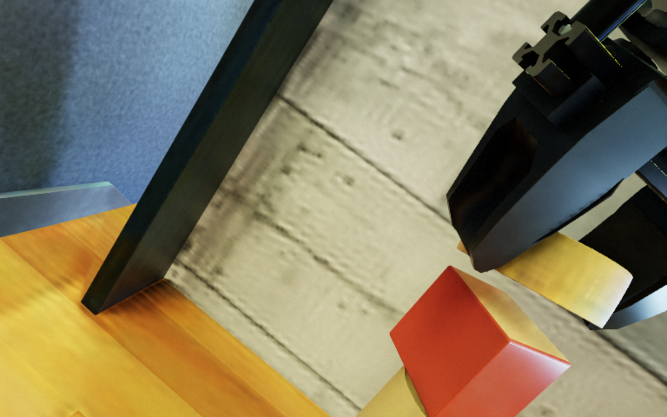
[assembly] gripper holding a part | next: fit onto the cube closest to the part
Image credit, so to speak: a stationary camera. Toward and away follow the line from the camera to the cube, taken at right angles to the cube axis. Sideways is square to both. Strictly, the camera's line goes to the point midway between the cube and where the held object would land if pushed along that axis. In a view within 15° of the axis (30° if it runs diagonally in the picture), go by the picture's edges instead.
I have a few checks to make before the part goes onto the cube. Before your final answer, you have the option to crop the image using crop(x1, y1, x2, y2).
crop(367, 117, 667, 417)
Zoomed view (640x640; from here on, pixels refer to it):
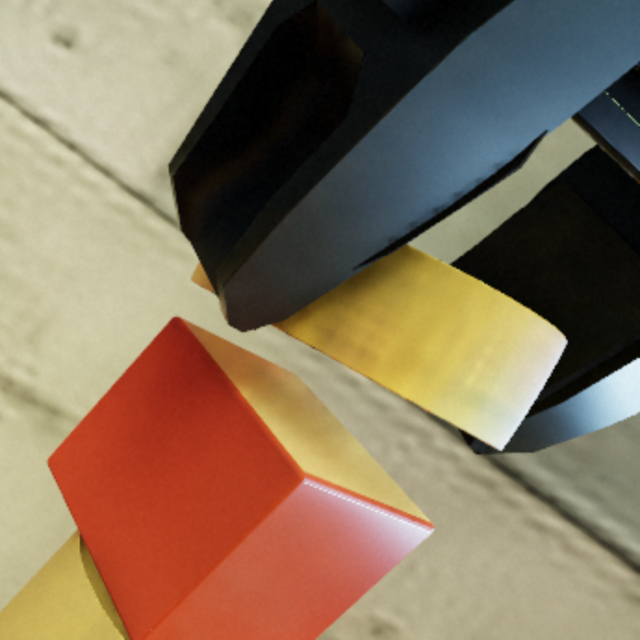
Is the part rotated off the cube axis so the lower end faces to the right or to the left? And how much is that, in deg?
13° right
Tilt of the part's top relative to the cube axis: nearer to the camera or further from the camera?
Further
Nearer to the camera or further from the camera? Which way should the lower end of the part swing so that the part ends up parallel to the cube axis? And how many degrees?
9° further
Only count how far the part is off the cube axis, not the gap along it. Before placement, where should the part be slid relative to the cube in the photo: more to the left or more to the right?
It should be slid more to the right.
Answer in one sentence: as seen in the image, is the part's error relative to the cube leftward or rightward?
Its error is leftward.
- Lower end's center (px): [331, 358]
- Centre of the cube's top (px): [300, 415]
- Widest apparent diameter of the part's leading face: 355 px
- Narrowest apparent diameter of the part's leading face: 4 px
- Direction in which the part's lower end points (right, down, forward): [-0.48, 0.88, 0.06]
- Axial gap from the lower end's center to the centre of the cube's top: 8.3 mm
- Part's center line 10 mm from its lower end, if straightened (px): [386, 302]
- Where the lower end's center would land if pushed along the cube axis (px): [288, 402]
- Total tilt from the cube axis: 15°
